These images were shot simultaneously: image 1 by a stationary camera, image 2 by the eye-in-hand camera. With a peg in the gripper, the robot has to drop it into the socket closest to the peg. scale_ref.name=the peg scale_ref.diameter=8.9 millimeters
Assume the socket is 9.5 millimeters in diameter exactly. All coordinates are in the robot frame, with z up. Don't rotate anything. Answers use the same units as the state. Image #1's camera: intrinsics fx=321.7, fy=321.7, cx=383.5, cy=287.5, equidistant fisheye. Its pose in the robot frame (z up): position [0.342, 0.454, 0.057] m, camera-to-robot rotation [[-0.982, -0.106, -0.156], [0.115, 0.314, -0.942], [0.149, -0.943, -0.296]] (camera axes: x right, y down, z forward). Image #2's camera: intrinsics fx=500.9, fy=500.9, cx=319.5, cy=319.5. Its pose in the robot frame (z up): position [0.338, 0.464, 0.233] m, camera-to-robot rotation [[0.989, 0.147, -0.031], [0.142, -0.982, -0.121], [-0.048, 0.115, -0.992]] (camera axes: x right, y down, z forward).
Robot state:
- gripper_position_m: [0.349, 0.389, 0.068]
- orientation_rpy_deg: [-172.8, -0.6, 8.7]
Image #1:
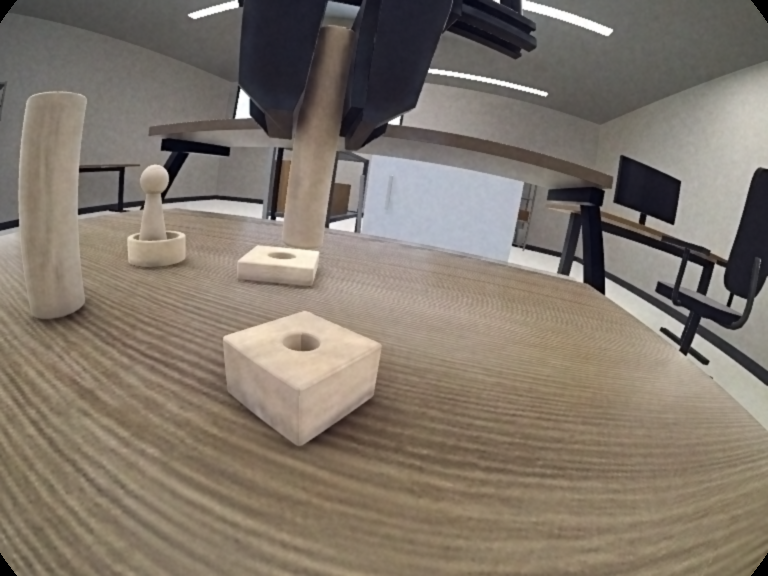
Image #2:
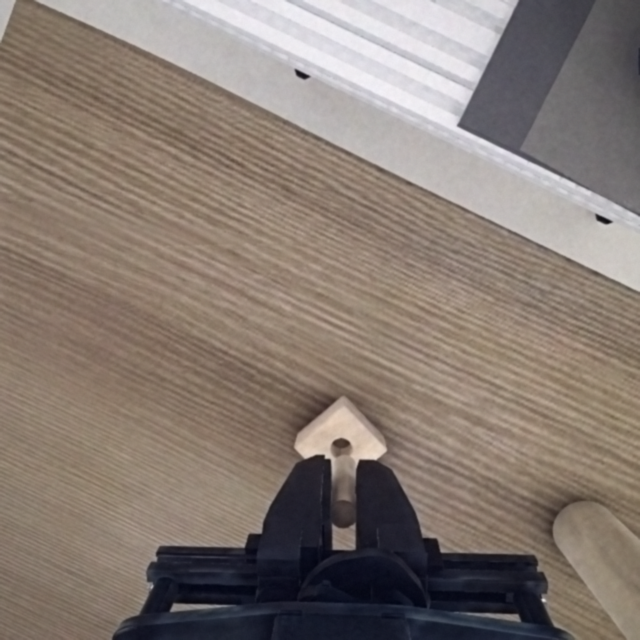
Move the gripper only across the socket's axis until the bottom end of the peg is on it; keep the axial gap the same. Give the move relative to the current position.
[-0.001, -0.003, 0.000]
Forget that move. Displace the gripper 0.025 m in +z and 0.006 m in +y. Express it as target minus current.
[0.000, 0.006, 0.025]
